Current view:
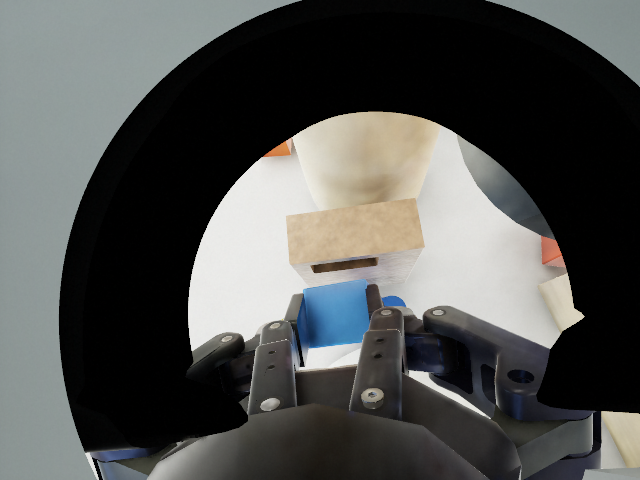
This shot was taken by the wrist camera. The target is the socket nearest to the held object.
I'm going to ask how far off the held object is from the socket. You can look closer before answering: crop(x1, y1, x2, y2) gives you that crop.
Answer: crop(220, 220, 400, 400)
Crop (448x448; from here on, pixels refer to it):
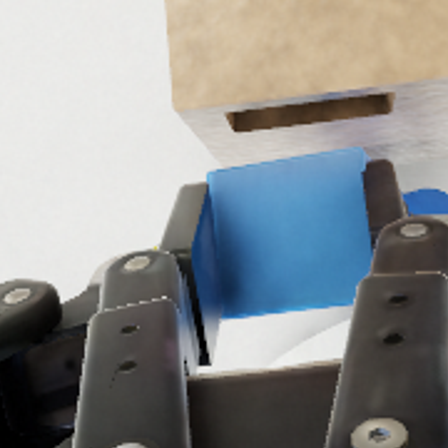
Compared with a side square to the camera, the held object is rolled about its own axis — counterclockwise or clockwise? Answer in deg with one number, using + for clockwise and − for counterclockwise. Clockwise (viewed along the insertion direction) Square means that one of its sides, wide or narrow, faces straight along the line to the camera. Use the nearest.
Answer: -11.6
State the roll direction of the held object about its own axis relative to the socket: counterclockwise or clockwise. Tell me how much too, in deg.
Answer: 8.5° counterclockwise
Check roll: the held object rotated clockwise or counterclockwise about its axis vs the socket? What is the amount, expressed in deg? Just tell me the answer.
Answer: 8.5° counterclockwise
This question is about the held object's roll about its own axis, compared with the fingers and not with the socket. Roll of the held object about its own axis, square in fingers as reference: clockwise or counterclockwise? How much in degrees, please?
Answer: 7.9° counterclockwise
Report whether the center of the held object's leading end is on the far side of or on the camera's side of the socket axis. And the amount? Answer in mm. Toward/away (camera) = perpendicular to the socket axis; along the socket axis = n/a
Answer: Can't tell exactly from this view: probably between 15.0 mm to the camera's side and 5.0 mm to the camera's side. I'd look again from closer, or from another side.
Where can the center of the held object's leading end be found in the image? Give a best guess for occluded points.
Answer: (289, 162)
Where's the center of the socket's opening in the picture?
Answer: (310, 113)
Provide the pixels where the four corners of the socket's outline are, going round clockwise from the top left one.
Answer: (221, 113), (395, 91), (392, 113), (234, 133)
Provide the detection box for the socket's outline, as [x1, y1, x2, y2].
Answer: [221, 91, 395, 133]
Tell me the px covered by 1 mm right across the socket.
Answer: 4.5
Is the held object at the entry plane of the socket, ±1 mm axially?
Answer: no
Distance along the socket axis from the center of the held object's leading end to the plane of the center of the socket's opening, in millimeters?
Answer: 11.9 mm
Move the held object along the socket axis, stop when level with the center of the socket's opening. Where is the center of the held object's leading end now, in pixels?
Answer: (283, 107)
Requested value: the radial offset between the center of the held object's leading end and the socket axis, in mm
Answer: 10.0
